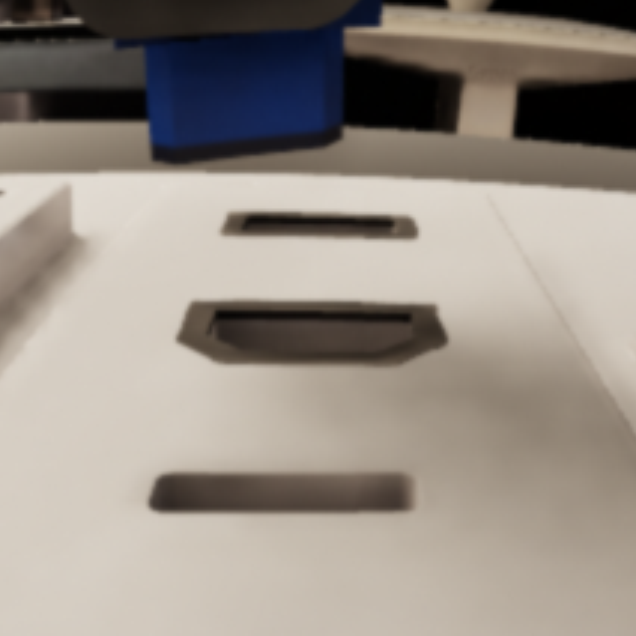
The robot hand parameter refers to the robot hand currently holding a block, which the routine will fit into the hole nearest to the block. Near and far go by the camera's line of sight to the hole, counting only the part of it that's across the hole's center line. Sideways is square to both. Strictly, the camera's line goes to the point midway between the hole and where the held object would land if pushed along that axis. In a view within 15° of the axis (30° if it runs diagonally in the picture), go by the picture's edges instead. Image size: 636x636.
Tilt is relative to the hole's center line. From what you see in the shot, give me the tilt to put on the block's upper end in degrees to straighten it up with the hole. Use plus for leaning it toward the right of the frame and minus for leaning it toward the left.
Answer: 5°
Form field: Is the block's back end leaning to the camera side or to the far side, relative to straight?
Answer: The back end leans 8° to the camera side.
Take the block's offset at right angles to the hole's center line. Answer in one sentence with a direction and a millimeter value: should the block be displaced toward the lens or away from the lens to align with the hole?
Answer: It should be displaced 3.3 mm toward the lens.
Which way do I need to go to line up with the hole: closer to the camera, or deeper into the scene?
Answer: Closer to the camera.
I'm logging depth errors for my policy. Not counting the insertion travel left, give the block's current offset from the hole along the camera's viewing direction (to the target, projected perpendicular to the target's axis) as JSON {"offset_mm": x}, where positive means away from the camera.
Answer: {"offset_mm": 3.3}
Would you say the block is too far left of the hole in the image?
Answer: Yes
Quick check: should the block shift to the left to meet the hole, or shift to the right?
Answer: It should shift to the right.
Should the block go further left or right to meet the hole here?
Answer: right
